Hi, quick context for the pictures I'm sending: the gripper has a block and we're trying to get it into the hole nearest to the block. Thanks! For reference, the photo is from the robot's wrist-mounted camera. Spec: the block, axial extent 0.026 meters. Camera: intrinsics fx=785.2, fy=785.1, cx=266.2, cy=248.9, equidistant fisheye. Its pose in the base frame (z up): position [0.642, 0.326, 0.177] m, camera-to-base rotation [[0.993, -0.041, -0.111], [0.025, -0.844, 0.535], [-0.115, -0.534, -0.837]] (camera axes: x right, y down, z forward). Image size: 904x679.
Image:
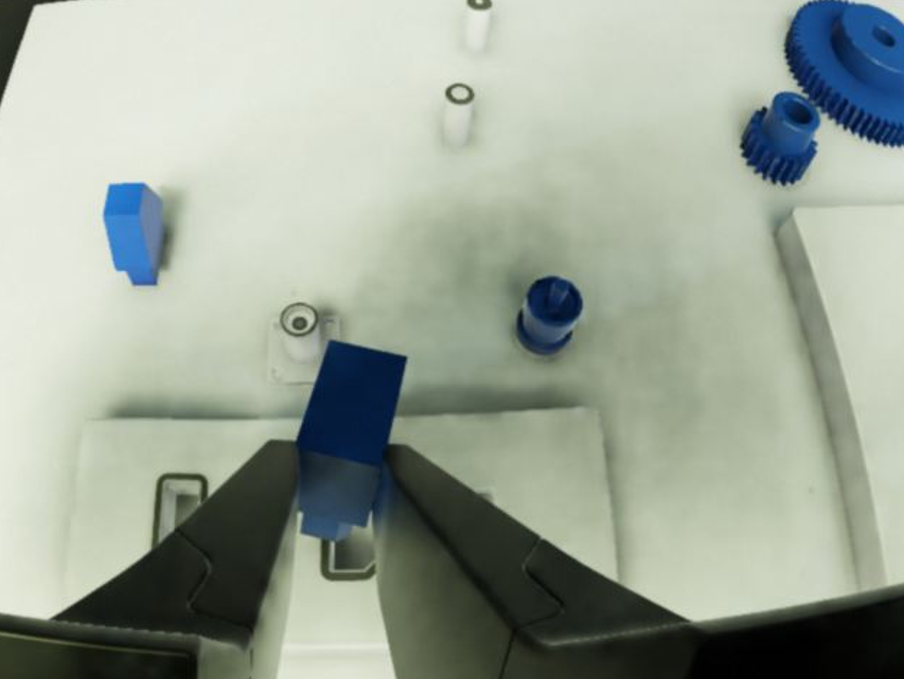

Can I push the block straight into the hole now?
No. Tilt the block's top 8.2° left and 17.8° down in the image, pivoting on its lower end. Shift the block 3 mm right and 2 mm up in the image. Then guide it straight in.

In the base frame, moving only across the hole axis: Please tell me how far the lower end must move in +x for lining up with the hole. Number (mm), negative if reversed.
3

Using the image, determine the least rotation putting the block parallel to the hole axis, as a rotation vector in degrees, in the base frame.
[18, -8, 0]

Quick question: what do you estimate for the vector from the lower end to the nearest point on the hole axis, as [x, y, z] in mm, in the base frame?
[3.2, 2.3, 0.0]
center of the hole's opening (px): (356, 525)
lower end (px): (335, 498)
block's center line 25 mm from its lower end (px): (353, 404)
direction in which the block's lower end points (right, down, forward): [-0.03, 0.77, 0.64]

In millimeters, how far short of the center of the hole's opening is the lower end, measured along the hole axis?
Hard to tell from nearly end-on: about 23 to 40 mm. A look from the side would settle it.
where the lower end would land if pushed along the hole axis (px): (341, 536)
